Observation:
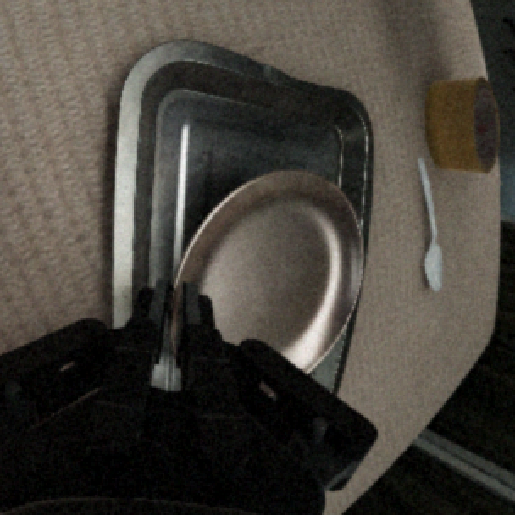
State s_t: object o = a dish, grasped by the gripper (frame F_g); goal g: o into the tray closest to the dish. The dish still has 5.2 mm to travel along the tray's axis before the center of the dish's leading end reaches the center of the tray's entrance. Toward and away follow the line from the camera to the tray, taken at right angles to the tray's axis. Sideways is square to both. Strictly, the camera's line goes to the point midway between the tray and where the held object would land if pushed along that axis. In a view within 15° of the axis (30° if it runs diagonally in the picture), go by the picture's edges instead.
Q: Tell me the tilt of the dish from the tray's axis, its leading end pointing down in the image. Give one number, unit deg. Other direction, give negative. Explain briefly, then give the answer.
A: Leading end at x=270, y=289
10 mm back along its center line: x=281, y=294
If it were straight, that would be at x=281, y=293
The difference has a component of 1.3 px down in the image
At about 1.79 px/mm, that's 1.3 / 1.79 = 0.7 mm
Its tail end leans asin(0.7 / 10) = 4° that way, so its leading end points up in the image
=> -4
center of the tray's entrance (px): x=266, y=285
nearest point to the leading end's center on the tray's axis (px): x=272, y=288
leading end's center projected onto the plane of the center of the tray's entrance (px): x=264, y=286
